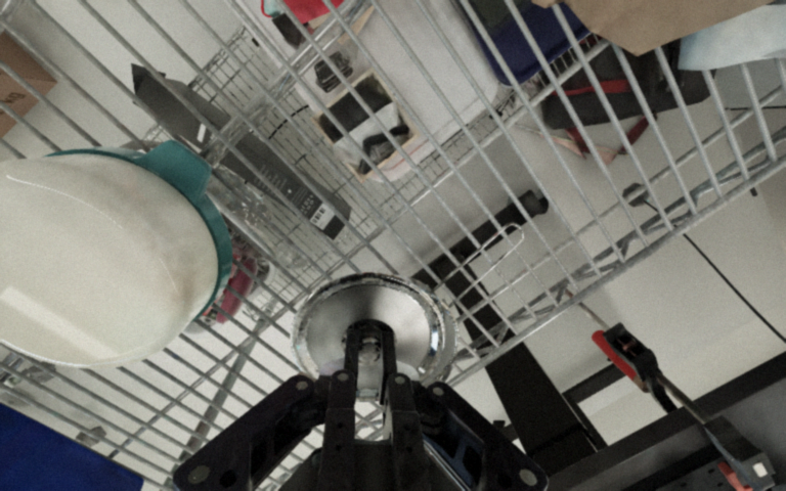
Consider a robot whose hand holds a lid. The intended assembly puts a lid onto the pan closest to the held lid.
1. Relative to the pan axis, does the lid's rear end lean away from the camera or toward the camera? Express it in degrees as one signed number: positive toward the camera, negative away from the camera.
1
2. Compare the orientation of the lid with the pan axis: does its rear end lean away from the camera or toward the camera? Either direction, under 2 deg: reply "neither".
neither
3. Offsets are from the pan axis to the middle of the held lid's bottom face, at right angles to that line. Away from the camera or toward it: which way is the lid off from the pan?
toward
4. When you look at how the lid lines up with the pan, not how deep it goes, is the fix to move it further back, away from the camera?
Yes
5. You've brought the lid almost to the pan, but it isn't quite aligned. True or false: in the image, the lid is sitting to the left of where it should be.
True
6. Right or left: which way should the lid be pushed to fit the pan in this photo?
It should be pushed to the right.
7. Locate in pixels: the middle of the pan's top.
(392, 346)
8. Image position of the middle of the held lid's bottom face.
(369, 338)
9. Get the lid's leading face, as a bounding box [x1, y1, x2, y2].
[302, 280, 434, 389]
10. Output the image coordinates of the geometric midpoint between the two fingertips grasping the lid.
(368, 344)
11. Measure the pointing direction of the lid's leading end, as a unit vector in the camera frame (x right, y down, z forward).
[-0.06, -0.35, 0.94]
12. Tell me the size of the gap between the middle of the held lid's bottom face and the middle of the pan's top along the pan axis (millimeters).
15.1
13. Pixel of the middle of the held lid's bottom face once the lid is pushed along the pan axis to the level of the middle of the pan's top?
(369, 325)
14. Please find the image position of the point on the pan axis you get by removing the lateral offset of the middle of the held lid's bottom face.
(393, 361)
